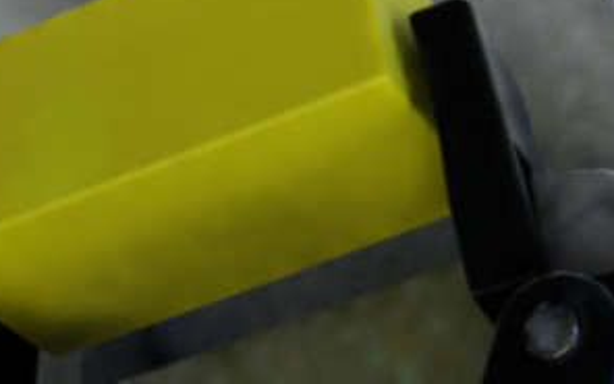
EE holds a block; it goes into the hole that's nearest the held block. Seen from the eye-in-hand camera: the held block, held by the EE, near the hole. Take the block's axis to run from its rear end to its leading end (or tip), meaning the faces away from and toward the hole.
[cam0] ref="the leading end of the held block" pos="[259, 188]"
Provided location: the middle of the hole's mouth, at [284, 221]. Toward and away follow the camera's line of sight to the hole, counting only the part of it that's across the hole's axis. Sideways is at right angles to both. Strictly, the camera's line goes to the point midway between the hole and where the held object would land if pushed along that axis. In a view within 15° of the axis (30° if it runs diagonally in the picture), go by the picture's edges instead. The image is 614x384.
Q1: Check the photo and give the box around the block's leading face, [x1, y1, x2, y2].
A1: [50, 23, 498, 363]
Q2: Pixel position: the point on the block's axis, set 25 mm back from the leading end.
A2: [163, 83]
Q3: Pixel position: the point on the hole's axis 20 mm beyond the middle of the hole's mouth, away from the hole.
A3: [211, 136]
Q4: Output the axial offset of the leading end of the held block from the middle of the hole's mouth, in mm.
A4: 7.9 mm
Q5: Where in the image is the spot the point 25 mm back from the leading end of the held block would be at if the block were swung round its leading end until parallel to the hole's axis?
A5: [160, 72]
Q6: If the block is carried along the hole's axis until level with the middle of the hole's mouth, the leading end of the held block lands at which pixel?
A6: [286, 220]
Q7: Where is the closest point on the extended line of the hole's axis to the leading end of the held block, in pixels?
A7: [257, 189]
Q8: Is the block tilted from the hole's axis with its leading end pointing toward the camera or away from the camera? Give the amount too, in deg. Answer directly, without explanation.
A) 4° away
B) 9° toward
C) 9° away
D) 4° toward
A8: A
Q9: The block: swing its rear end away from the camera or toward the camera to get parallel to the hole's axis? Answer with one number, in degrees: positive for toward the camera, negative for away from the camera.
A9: -4
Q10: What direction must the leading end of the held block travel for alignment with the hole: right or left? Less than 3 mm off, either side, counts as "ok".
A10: ok
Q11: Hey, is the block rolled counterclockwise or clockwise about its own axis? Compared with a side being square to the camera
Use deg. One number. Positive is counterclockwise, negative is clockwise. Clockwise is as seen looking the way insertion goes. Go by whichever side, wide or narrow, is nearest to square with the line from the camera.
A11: -30
